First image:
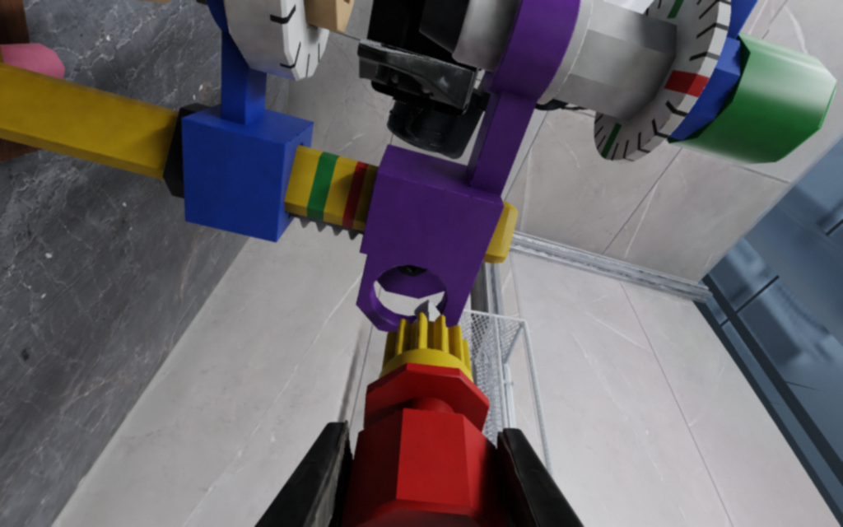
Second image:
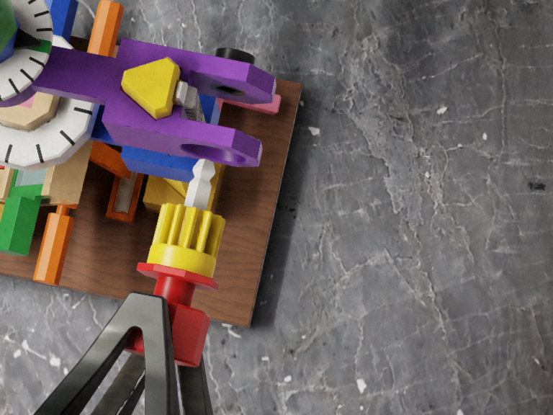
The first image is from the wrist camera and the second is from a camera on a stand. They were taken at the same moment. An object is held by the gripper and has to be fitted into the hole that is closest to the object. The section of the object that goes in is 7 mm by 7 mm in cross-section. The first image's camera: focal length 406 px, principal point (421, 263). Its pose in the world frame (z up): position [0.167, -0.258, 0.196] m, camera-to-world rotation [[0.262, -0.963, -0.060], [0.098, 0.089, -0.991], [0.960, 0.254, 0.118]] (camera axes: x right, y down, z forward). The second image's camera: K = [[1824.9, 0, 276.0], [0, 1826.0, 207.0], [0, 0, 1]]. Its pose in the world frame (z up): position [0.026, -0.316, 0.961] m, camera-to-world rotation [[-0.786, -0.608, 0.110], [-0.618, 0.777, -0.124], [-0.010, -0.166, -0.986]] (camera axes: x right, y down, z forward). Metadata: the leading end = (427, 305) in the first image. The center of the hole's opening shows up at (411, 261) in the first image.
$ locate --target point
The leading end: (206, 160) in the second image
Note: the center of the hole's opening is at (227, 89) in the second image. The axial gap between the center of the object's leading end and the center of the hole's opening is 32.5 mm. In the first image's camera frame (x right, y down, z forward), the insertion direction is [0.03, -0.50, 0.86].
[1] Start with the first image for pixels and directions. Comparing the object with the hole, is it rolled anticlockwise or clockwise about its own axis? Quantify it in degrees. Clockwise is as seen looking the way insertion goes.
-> 6 degrees clockwise

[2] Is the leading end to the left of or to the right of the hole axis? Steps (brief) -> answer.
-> Leading end at (427, 305), hole at (411, 261)
Gap along the axis ≈ 32.5 mm
Pushed straight in, it lands at (428, 262)
Its miss has a component of 16.5 px to the right
Scale that way ≈ 2.25 px/mm
Offset = 16.5 / 2.25 = 7.3 mm
So: Right

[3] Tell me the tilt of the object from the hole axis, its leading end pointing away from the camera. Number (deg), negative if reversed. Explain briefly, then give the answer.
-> If it were straight, the object would be seen about 36° from end-on
It's seen about 35° from end-on
Its tail end leans 36 - 35 = 1° nearer to the camera, so its leading end points further from the camera
So: +1
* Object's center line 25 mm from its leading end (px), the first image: (426, 350)
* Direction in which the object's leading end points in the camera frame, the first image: [0.03, -0.48, 0.87]
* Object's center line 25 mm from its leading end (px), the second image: (192, 218)
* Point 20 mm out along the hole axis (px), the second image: (217, 135)
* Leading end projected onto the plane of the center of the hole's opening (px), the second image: (223, 85)
